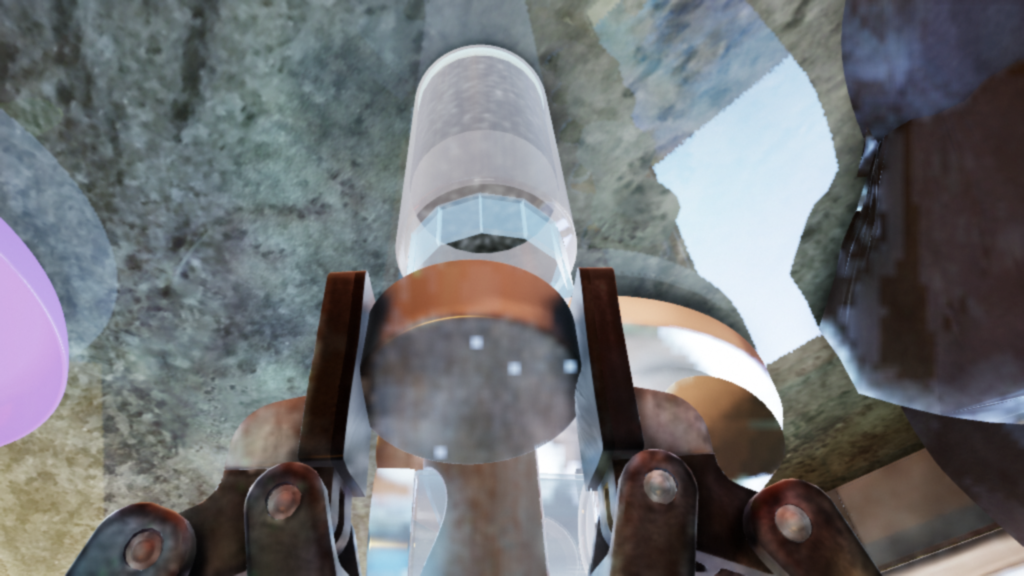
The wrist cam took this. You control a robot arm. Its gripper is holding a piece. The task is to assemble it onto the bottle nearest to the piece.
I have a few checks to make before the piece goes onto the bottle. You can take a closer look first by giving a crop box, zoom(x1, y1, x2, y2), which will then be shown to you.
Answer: zoom(280, 110, 670, 500)
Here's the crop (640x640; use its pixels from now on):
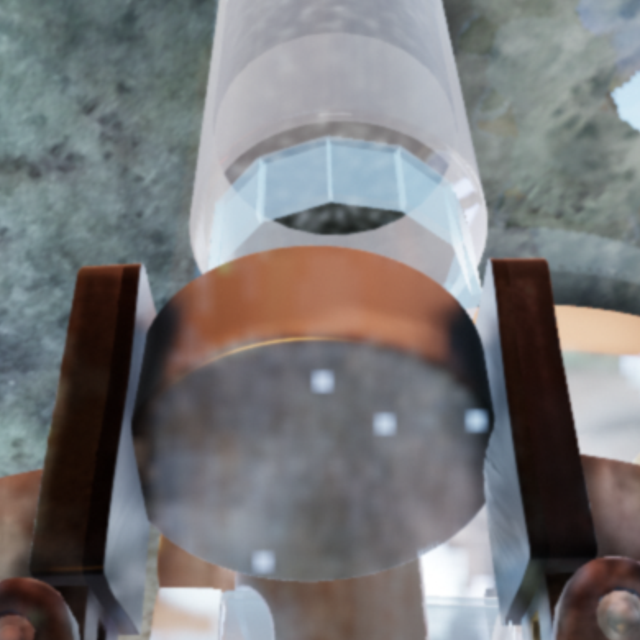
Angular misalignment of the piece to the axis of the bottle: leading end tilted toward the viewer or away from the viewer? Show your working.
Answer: Leading end at (313, 378)
10 mm back along its center line: (314, 438)
If it were straight, that would be at (314, 440)
The difference has a component of 1.9 px toward the viewer
At about 5.48 px/mm, that's 1.9 / 5.48 = 0.3 mm
Its tail end leans asin(0.3 / 10) = 2° that way, so its leading end points away from the viewer
Answer: Away
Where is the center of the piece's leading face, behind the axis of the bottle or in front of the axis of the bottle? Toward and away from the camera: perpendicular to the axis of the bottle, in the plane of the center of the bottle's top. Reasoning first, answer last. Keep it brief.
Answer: Leading end at (313, 378), bottle at (342, 305)
Gap along the axis ≈ 11.7 mm
Pushed straight on, it lands at (313, 313)
Its miss has a component of 7.8 px away from the viewer
Scale that way ≈ 5.49 px/mm
Offset = 7.8 / 5.49 = 1.4 mm
Answer: Behind
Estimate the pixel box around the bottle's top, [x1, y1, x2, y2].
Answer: [202, 194, 478, 397]
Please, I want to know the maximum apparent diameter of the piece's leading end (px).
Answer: 346
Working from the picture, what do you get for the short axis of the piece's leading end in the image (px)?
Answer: 244
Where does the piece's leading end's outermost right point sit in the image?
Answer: (484, 373)
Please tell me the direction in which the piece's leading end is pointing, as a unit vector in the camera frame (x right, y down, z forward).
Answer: [-0.06, -0.65, 0.76]
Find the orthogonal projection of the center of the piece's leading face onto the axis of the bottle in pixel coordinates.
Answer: (345, 369)
